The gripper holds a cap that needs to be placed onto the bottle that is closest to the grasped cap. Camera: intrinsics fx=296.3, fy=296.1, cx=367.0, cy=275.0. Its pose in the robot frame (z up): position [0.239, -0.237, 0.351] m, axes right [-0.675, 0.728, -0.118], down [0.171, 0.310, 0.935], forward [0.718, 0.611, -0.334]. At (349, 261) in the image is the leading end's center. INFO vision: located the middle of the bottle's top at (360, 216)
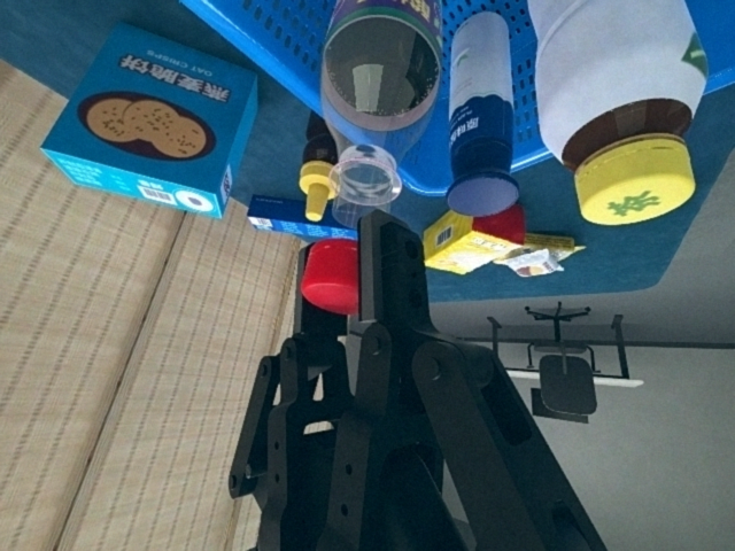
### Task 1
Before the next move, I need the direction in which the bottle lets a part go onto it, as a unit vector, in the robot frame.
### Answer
[0.00, 0.00, -1.00]
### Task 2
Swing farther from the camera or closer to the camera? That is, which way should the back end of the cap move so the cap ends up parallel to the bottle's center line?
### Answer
Farther
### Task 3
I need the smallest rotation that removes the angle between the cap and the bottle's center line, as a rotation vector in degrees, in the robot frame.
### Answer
[-7, 5, 0]
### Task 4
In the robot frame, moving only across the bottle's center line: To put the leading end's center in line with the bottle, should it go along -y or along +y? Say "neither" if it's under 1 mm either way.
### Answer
+y
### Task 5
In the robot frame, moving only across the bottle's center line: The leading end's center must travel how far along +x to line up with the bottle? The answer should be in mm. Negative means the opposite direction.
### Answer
3.9
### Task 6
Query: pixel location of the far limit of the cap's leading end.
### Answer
(346, 278)
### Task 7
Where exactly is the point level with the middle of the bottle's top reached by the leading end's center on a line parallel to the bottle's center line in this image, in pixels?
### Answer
(357, 208)
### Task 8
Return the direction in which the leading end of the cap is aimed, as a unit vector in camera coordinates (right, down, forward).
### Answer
[0.16, -0.87, 0.47]
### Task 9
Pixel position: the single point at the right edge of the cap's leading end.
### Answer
(388, 268)
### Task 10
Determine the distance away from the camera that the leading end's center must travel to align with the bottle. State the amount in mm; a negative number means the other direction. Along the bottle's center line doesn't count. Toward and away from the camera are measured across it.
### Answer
6.2
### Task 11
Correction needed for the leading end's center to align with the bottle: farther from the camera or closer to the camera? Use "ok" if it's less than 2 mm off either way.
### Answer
Farther
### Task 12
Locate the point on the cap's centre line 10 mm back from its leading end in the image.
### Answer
(344, 284)
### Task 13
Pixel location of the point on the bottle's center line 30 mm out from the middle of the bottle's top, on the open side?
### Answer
(351, 281)
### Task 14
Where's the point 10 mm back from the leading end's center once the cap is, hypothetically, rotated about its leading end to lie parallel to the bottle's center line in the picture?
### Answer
(345, 285)
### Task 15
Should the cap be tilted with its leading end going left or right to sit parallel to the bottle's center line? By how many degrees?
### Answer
3° left
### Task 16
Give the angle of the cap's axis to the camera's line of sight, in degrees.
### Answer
60
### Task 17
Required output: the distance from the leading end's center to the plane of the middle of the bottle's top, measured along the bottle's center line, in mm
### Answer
23.8
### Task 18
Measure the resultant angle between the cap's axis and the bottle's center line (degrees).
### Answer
9
